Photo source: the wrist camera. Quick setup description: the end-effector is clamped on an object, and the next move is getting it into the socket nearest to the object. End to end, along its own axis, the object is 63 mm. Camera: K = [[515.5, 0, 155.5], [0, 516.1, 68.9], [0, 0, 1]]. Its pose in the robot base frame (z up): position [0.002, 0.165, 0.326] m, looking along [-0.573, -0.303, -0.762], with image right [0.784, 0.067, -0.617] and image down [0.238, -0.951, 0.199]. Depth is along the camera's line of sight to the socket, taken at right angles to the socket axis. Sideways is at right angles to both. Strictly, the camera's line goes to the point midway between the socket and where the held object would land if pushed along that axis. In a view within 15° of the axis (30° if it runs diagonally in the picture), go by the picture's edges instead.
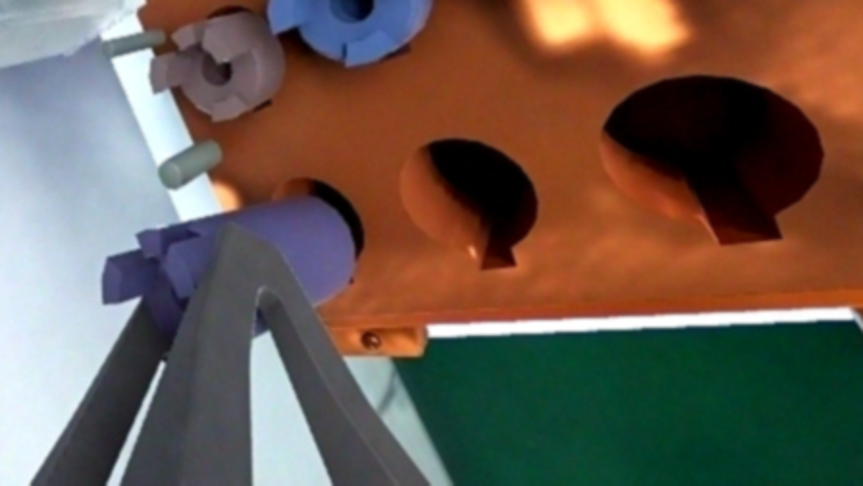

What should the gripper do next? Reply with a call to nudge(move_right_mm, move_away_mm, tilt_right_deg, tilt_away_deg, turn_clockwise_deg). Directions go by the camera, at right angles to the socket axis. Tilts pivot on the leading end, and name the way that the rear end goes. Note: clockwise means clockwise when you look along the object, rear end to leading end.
nudge(-0.4, -0.4, 14, 7, 0)
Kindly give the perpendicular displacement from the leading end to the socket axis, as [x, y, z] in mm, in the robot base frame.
[-0.2, 0.5, 0.0]
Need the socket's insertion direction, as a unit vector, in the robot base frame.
[0.00, 0.00, -1.00]
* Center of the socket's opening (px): [317, 231]
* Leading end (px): [308, 244]
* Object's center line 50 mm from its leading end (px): [188, 288]
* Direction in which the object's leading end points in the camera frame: [0.72, 0.04, 0.69]
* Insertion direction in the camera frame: [0.62, -0.20, 0.76]
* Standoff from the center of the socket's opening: 7.0 mm
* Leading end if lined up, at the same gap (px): [307, 242]
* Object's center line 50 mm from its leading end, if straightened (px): [215, 352]
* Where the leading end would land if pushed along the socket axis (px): [317, 233]
